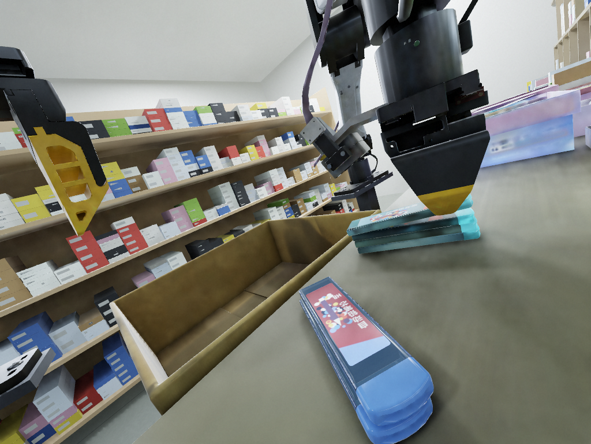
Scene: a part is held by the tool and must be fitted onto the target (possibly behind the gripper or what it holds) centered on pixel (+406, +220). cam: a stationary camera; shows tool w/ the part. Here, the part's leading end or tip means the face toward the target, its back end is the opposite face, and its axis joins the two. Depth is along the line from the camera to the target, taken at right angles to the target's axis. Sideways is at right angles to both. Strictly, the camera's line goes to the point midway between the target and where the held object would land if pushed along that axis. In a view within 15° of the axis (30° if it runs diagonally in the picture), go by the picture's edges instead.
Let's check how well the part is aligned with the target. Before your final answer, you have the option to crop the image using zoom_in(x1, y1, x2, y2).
zoom_in(290, 140, 510, 360)
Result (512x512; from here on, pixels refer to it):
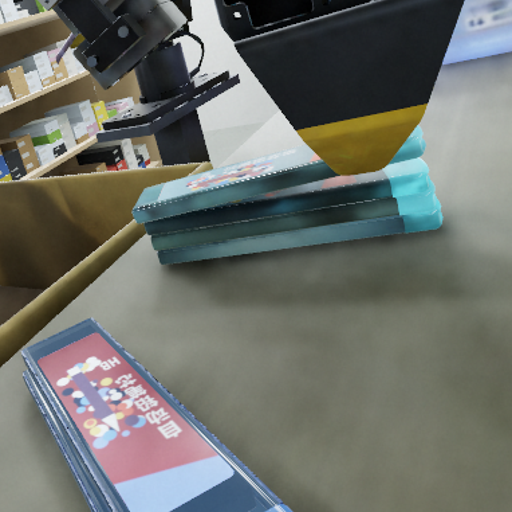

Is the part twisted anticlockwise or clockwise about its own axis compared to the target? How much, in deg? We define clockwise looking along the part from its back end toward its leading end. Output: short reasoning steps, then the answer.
Across its leading end, its midline runs from [143, 213] to [424, 143]
Matched to the target, that would run from [142, 214] to [422, 142]
So it's rolled about 2° clockwise
=> Clockwise, 2°

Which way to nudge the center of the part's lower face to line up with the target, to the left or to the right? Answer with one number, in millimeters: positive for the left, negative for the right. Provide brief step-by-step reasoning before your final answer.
Leading end at [265, 182], target at [270, 187]
Gap along the axis ≈ 5.7 mm
Pushed straight on, it lands at [268, 194]
Its miss has a component of 3.4 px to the left
Scale that way ≈ 2.48 px/mm
Offset = 3.4 / 2.48 = 1.4 mm
=> -1.4

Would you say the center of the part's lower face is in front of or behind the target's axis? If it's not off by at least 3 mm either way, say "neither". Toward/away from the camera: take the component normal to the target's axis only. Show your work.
Leading end at [265, 182], target at [270, 187]
Gap along the axis ≈ 5.7 mm
Pushed straight on, it lands at [268, 194]
Its miss has a component of 6.5 px toward the viewer
Scale that way ≈ 0.78 px/mm
Offset = 6.5 / 0.78 = 8.3 mm
=> In front

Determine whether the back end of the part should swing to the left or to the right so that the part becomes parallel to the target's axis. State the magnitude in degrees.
Right, 5°

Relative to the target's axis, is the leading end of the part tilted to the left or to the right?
Right
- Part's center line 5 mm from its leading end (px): [261, 172]
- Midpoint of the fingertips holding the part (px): [351, 157]
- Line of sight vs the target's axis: 70°
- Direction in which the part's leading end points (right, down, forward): [0.40, 0.90, 0.19]
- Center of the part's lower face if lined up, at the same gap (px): [267, 176]
